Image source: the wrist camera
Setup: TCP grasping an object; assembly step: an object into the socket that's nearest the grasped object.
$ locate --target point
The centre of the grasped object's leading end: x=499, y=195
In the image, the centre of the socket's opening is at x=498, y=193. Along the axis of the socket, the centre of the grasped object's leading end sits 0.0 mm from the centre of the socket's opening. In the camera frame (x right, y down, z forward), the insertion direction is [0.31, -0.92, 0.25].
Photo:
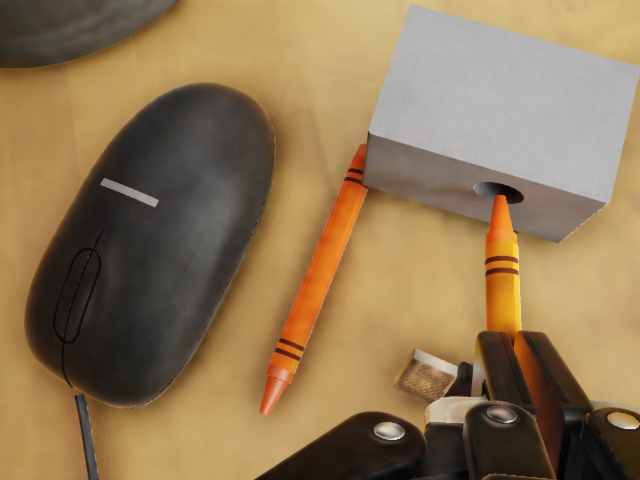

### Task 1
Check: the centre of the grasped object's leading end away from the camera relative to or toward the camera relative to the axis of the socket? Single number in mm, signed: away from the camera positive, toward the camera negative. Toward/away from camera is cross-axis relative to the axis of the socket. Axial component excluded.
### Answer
1

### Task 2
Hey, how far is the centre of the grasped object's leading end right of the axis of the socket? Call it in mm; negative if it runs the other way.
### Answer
1

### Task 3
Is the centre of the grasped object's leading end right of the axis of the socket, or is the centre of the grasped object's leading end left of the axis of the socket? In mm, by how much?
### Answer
right, 1 mm

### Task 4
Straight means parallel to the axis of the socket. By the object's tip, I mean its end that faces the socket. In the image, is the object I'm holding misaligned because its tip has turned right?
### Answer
No

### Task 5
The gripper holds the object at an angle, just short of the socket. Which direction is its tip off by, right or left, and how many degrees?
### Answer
Left, 15 degrees

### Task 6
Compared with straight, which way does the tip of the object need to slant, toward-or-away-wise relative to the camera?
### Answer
Toward the camera
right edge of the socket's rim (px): x=524, y=199
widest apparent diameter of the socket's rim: 52 px
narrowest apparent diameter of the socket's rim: 19 px
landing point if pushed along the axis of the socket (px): x=499, y=195
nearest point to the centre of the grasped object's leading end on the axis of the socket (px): x=498, y=193
